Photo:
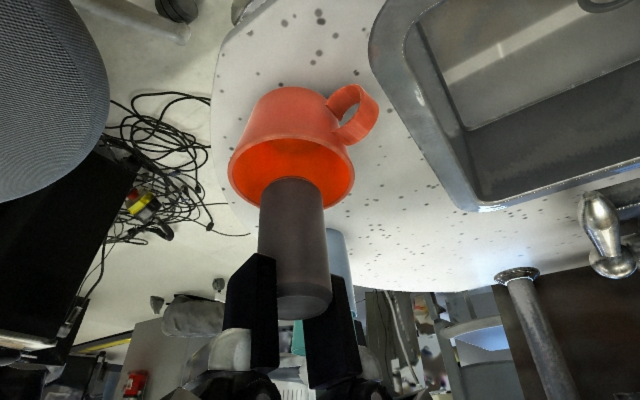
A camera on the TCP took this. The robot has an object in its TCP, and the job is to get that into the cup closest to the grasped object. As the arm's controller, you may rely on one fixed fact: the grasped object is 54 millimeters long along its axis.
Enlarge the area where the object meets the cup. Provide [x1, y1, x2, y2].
[180, 70, 430, 320]
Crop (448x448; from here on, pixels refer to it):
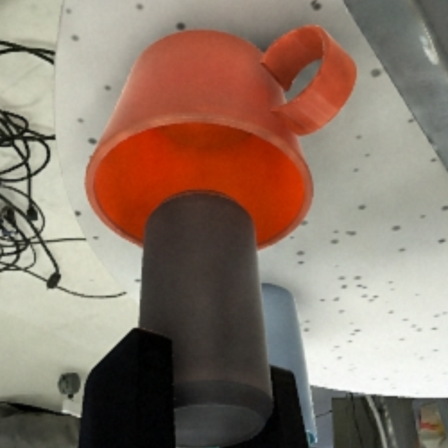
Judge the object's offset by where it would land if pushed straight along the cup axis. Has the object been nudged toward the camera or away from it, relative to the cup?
Away from it
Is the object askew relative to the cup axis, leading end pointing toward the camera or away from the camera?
away
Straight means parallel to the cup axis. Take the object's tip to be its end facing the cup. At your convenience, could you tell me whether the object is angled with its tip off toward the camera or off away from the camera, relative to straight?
Away
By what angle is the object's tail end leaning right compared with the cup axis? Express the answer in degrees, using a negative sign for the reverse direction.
3
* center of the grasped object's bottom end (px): (199, 221)
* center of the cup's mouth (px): (200, 199)
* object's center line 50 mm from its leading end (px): (204, 409)
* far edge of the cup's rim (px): (197, 256)
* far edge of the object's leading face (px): (198, 251)
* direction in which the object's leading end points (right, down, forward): [-0.08, -0.77, 0.64]
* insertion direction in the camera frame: [-0.01, -0.82, 0.57]
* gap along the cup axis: 0.0051 m
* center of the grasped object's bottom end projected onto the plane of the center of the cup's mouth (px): (200, 205)
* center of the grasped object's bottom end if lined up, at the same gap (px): (199, 215)
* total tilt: 6°
